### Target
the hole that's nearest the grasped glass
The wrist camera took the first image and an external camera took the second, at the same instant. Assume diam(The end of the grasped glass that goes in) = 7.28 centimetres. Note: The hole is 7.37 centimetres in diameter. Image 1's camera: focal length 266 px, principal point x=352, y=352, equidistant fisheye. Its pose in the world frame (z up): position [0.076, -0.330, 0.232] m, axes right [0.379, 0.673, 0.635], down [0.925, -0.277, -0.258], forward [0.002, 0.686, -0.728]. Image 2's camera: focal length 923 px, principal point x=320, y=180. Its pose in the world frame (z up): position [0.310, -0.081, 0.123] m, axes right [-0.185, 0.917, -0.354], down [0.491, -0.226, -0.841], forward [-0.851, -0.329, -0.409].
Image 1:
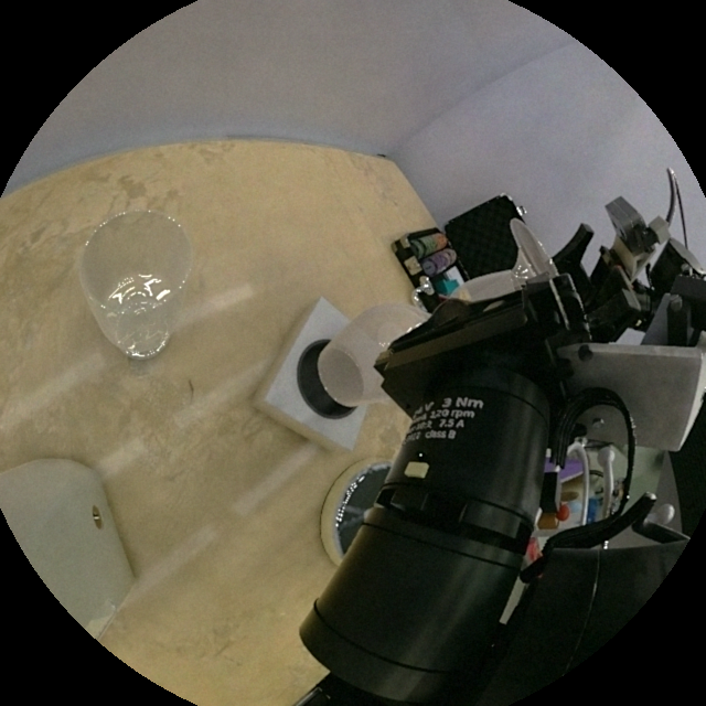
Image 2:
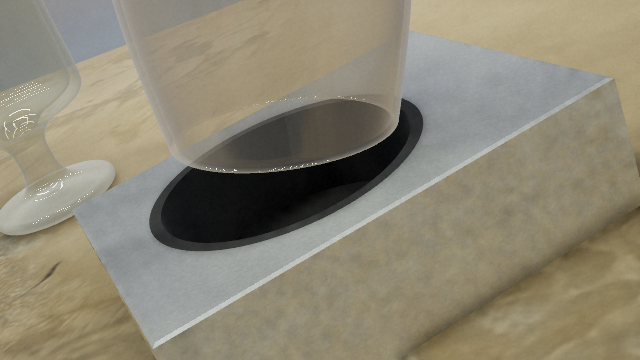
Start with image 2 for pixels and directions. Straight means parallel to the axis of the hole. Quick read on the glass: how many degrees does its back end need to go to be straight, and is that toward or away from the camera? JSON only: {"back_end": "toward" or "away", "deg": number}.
{"back_end": "toward", "deg": 2}
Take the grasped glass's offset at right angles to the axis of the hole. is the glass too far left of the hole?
no
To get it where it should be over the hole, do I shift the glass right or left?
left
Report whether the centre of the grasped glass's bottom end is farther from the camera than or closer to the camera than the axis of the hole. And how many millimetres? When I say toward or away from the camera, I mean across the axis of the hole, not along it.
2.8 mm closer
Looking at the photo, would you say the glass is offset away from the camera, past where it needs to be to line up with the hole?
No
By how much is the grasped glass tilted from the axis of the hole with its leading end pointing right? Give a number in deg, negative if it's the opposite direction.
-15
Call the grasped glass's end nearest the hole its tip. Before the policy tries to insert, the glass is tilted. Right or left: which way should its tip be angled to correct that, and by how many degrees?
Right, 15 degrees
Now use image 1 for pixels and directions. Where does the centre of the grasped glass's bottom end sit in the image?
x=342, y=375
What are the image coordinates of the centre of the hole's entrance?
x=333, y=378
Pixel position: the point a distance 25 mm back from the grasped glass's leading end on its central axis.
x=361, y=365
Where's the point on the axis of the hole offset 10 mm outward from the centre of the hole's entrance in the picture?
x=339, y=376
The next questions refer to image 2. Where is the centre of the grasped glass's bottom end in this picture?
x=284, y=132
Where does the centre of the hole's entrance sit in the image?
x=283, y=164
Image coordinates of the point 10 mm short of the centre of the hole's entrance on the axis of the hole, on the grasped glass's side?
x=269, y=133
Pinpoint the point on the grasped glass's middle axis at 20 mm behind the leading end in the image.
x=274, y=60
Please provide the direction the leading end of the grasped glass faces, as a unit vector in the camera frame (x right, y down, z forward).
[0.12, 0.93, 0.35]
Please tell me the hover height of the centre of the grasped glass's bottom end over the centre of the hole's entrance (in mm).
9.8
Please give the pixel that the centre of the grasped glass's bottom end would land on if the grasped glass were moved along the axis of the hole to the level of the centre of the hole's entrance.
x=297, y=163
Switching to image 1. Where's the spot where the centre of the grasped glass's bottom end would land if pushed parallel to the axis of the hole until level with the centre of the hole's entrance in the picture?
x=336, y=377
